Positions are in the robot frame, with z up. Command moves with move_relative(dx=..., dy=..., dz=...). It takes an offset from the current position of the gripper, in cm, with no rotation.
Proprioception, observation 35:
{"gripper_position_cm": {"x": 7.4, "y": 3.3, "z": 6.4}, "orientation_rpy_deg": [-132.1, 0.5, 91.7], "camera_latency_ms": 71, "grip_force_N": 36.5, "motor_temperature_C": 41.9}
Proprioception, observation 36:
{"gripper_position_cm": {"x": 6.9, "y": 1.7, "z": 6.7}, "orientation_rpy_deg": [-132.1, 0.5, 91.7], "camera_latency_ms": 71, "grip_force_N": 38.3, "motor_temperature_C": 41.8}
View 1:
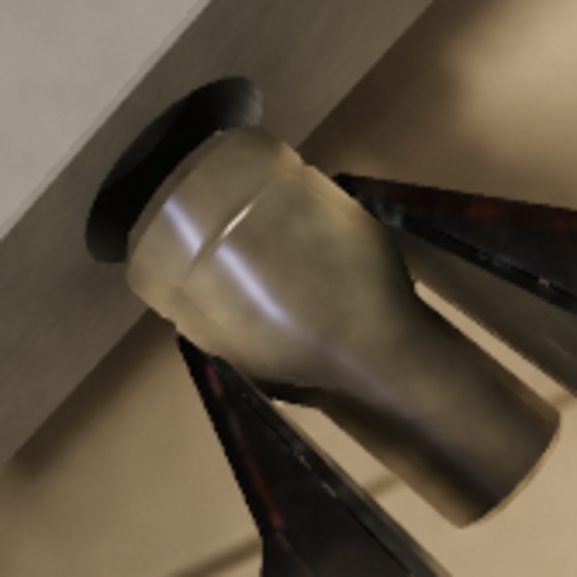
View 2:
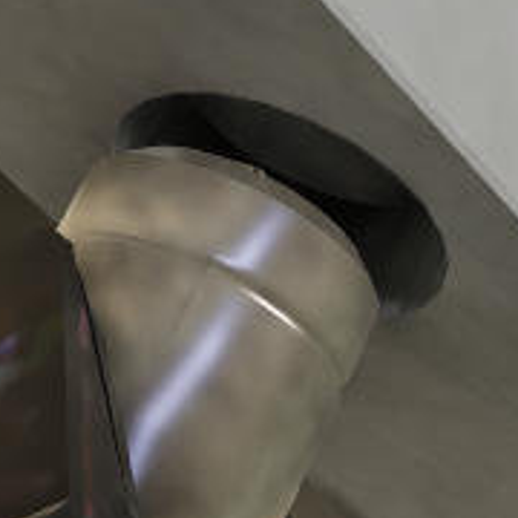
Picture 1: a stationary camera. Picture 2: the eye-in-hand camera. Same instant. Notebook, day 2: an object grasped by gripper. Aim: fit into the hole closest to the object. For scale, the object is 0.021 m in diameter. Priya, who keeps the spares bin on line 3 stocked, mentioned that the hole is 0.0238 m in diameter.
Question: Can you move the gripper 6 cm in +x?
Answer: move_relative(dx=6.0, dy=0.0, dz=0.0)
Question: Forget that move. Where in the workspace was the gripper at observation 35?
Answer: {"x": 7.4, "y": 3.3, "z": 6.4}
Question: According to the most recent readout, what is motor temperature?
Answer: 41.8 C
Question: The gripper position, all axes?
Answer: {"x": 6.9, "y": 1.7, "z": 6.7}
